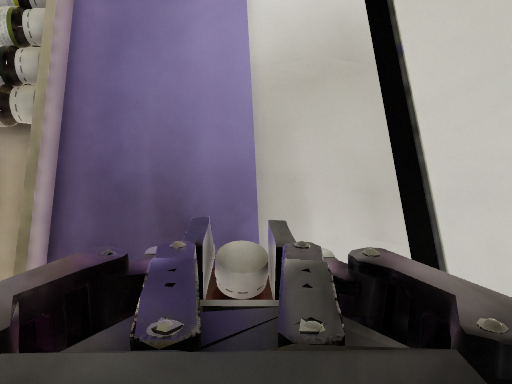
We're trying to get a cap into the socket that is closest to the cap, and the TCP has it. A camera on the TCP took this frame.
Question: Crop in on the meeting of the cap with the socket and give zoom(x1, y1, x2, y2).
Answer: zoom(180, 220, 300, 340)
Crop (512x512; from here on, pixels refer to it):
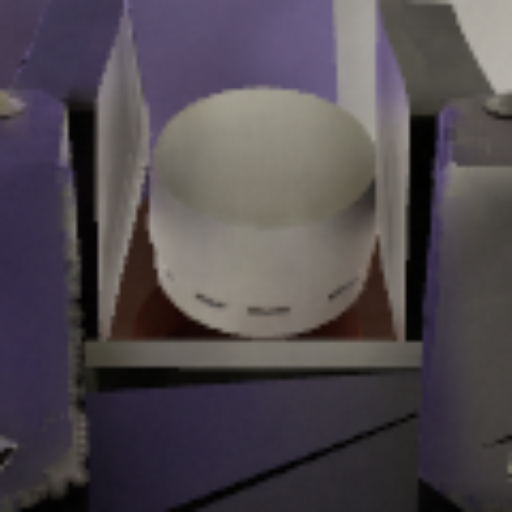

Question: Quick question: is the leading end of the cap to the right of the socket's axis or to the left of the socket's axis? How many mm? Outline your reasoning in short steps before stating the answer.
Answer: Leading end at [262, 262], socket at [247, 334]
Gap along the axis ≈ 9.2 mm
Pushed straight in, it lands at [260, 330]
Its miss has a component of 13.2 px to the right
Scale that way ≈ 10.04 px/mm
Offset = 13.2 / 10.04 = 1.3 mm
So: 1.3 mm right

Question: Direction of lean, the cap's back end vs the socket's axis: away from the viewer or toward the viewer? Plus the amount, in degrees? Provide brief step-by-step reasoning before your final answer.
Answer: If it were straight, the cap would be seen about 47° from end-on
It's seen about 48° from end-on
Its back end leans 48 - 47 = 1° away from the viewer, so its leading end points toward the viewer
So: 1° away

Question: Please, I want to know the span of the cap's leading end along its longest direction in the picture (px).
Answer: 212

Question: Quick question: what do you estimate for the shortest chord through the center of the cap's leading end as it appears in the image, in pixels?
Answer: 144

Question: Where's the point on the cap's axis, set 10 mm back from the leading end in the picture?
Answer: [265, 182]

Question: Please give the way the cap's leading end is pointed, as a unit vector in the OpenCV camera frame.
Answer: [-0.04, 0.86, 0.51]

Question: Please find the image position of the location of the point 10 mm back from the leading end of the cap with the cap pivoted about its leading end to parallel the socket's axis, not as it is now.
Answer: [264, 183]
